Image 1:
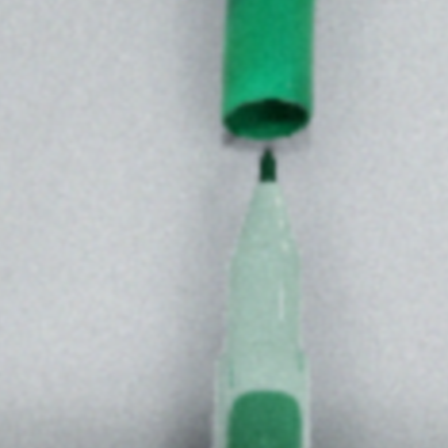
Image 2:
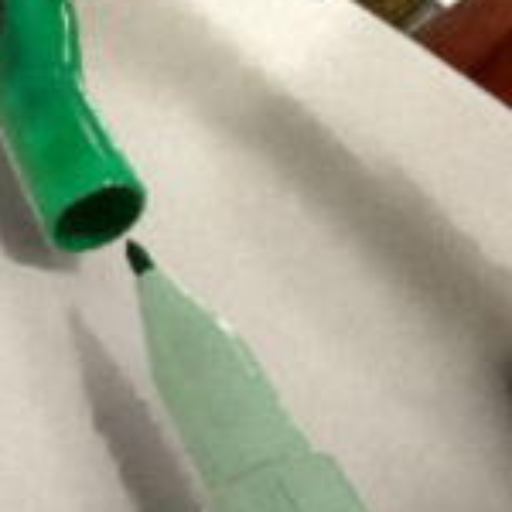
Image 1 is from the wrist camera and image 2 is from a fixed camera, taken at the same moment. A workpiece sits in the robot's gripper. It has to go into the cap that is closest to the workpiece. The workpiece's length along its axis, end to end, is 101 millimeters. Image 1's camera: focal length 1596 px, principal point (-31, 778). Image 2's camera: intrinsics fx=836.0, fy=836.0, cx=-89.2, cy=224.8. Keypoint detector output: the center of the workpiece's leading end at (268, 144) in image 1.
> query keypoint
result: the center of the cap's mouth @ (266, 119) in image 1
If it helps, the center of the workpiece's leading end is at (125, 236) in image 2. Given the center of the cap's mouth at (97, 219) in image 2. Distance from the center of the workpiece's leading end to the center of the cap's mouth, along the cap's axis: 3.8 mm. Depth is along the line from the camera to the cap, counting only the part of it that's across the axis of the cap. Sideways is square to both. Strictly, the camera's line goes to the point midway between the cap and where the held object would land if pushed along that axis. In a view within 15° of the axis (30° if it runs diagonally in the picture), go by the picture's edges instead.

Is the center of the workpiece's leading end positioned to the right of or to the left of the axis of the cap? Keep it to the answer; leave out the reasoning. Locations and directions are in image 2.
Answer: Right
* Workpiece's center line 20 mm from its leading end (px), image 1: (264, 317)
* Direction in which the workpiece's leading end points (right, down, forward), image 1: [0.04, -1.00, 0.08]
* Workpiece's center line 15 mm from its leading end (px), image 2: (203, 373)
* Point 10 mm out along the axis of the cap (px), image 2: (142, 302)
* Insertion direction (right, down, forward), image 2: [-0.26, -0.74, 0.61]
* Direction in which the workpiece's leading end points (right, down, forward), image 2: [-0.25, -0.73, 0.63]
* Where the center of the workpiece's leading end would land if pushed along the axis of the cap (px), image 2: (109, 206)
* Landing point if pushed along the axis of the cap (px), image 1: (268, 111)
